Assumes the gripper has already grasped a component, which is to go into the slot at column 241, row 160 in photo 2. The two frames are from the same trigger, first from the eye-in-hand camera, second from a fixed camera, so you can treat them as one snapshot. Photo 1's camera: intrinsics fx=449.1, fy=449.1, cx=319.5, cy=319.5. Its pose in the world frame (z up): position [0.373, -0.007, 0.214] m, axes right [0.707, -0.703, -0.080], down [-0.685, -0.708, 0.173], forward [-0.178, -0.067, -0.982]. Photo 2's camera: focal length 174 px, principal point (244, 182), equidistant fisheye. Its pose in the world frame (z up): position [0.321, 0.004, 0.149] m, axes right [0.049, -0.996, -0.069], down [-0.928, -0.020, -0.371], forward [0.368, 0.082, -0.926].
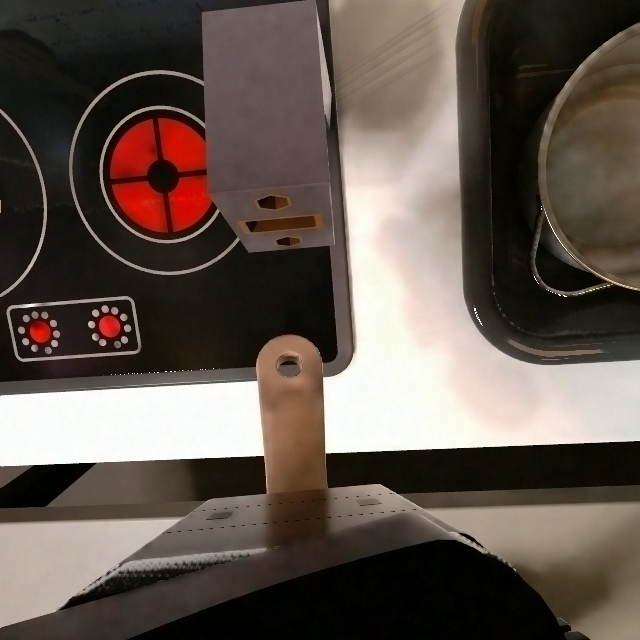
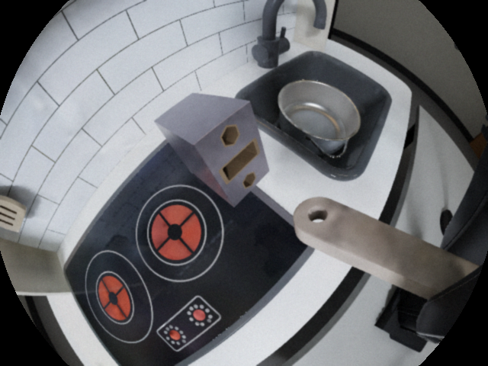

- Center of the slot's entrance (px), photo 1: (281, 224)
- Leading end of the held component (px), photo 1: (287, 338)
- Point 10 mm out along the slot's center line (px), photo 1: (283, 256)
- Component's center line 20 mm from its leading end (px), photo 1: (291, 401)
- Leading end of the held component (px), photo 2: (298, 211)
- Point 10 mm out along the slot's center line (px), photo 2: (256, 169)
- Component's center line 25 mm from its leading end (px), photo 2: (351, 236)
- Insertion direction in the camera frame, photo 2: [-0.68, -0.45, 0.58]
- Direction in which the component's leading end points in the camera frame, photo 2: [-0.62, -0.27, 0.74]
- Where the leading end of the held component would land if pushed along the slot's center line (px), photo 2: (245, 178)
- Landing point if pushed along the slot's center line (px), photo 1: (281, 238)
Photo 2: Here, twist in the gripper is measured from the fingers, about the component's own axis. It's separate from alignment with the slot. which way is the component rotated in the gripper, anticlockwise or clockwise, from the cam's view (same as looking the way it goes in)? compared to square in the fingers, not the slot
clockwise
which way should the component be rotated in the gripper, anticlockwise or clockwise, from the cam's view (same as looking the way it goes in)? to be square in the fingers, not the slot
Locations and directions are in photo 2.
anticlockwise
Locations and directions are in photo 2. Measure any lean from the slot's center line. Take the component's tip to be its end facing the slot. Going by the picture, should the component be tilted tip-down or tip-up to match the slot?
tip-up
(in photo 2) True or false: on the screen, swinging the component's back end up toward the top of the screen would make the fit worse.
True
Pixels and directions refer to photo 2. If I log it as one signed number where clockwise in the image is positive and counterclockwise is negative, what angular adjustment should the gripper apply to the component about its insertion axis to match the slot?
-9°
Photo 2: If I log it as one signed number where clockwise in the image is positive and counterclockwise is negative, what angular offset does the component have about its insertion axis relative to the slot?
9°
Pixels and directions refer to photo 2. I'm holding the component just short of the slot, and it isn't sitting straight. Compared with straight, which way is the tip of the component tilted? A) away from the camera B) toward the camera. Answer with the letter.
A
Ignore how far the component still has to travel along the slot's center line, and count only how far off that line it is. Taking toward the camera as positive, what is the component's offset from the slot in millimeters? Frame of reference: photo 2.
-10.1 mm
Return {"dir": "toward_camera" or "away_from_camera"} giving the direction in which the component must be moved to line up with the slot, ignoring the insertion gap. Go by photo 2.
{"dir": "toward_camera"}
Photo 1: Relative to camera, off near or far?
Far
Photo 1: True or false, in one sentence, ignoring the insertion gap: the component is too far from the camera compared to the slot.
True, it is too far from the camera.
